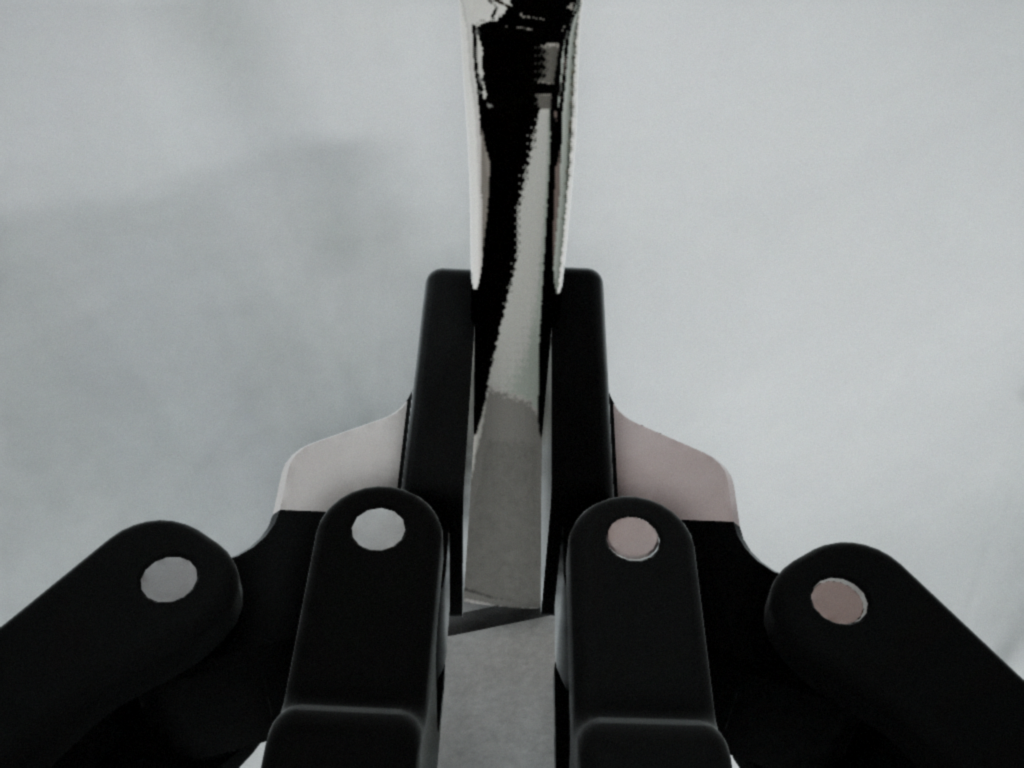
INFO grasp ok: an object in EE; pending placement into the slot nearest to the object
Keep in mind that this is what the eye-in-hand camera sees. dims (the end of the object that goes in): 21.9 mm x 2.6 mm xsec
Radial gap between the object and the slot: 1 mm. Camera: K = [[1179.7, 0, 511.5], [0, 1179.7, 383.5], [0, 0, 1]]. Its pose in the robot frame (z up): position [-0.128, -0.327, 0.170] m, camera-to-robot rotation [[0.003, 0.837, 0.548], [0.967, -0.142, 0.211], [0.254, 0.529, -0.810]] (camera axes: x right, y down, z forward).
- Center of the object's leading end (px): (490, 601)
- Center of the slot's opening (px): (505, 614)
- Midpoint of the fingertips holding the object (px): (511, 322)
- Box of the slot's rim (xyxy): [434, 592, 576, 636]
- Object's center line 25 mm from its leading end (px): (492, 523)
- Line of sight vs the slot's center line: 45°
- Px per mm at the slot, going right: 6.1
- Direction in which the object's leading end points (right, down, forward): [-0.03, 0.60, 0.80]
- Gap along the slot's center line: 0.27 cm
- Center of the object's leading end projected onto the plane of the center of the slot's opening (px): (492, 612)
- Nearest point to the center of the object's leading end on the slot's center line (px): (503, 602)
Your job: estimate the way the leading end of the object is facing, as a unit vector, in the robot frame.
[0.94, 0.05, -0.34]
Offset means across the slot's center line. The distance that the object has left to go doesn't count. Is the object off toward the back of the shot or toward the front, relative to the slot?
Toward the back
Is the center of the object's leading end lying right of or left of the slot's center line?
Left
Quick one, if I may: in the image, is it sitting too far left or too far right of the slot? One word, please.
left
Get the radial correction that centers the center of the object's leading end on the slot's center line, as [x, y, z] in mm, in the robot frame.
[-0.2, 2.0, 1.1]
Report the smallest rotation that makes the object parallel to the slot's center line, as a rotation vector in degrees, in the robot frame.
[2, -20, 3]
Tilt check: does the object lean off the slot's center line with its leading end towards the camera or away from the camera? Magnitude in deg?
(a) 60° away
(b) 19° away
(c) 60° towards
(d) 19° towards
b
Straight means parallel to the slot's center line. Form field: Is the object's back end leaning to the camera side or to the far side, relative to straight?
The back end leans 19° to the camera side.
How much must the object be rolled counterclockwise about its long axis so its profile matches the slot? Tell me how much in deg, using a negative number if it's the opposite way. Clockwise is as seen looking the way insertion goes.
+17
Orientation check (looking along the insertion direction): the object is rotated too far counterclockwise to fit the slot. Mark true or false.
False
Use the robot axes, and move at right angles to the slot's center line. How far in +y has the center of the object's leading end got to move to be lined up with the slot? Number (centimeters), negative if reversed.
+0.20
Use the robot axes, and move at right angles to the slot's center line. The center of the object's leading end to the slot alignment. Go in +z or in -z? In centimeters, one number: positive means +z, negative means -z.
+0.11
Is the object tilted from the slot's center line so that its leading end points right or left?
Left
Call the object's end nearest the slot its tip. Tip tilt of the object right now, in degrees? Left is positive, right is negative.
+5°
